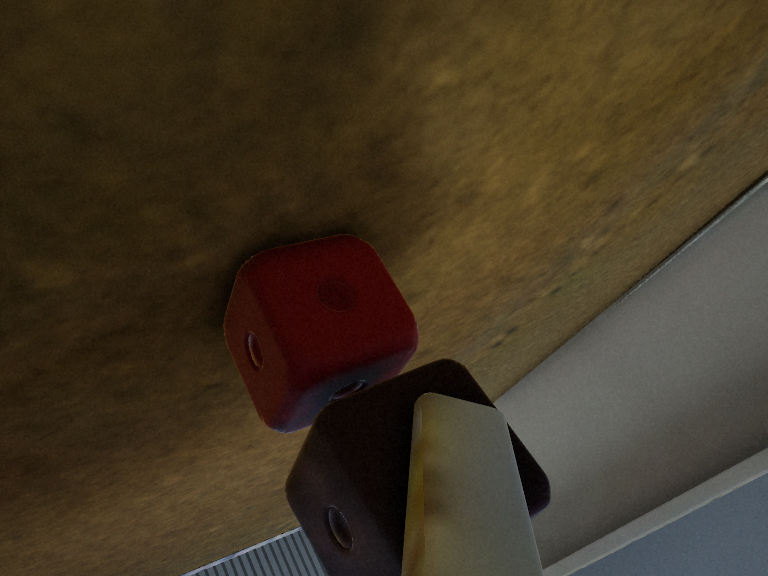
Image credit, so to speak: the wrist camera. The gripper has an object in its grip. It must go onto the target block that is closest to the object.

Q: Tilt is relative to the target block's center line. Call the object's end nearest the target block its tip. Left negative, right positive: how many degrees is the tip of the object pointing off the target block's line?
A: -5°
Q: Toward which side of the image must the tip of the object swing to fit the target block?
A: Right
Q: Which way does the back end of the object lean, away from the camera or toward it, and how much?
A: Toward the camera, 3 degrees.
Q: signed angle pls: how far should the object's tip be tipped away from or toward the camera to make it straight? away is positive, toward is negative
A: -3°
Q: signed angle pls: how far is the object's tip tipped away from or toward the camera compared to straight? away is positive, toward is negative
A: +3°
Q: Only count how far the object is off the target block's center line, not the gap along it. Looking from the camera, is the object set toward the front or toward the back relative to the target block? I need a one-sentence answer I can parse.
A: It is set toward the front.
